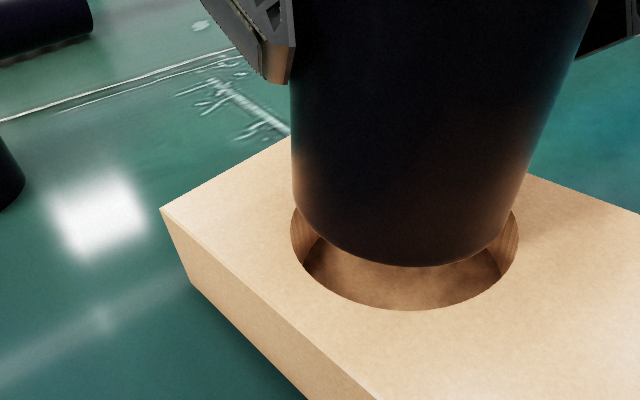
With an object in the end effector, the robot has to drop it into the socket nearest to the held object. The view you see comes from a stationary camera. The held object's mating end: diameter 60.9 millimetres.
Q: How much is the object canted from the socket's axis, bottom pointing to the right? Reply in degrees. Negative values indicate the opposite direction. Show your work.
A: Bottom at (397, 188)
30 mm back along its center line: (414, 93)
If it were straight, that would be at (399, 92)
The difference has a component of 15.0 px to the right
At about 4.14 px/mm, that's 15.0 / 4.14 = 3.6 mm
Its top leans asin(3.6 / 30) = 7° that way, so its bottom points to the left
So: -7
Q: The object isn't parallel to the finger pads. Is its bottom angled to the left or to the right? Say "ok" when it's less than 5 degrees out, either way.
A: ok
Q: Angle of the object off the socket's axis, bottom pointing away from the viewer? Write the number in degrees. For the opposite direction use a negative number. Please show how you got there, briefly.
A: Bottom at (397, 188)
30 mm back along its center line: (414, 93)
If it were straight, that would be at (399, 92)
The difference has a component of 0.4 px toward the viewer
At about 1.82 px/mm, that's 0.4 / 1.82 = 0.2 mm
Its top leans asin(0.2 / 30) = 0° that way
So: 0
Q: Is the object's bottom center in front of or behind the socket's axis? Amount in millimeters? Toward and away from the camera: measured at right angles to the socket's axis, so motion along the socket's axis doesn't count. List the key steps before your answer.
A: Bottom at (397, 188), socket at (399, 219)
Gap along the axis ≈ 5.1 mm
Pushed straight in, it lands at (396, 201)
Its miss has a component of 17.4 px away from the viewer
Scale that way ≈ 2.25 px/mm
Offset = 17.4 / 2.25 = 7.7 mm
So: Behind, 7.7 mm
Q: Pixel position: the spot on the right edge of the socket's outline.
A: (516, 223)
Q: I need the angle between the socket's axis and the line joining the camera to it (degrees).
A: 48 degrees
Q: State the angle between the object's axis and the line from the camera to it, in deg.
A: 52 degrees
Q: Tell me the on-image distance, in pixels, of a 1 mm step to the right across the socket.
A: 3.6
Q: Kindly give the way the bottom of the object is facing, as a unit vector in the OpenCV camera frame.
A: [-0.02, 0.76, 0.65]
